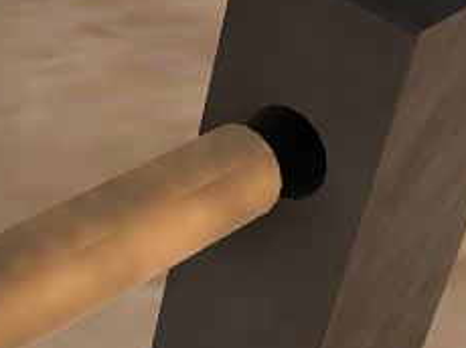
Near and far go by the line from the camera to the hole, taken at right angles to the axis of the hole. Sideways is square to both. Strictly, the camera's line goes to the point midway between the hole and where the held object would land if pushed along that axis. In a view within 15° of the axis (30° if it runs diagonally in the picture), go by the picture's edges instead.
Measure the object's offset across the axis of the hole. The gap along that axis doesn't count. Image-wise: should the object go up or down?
Down
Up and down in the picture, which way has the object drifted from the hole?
Up
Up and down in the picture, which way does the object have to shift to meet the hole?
Down
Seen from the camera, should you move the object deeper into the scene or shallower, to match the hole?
Deeper
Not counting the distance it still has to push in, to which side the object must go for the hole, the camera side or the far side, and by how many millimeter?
To the far side, 1 mm.
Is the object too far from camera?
No
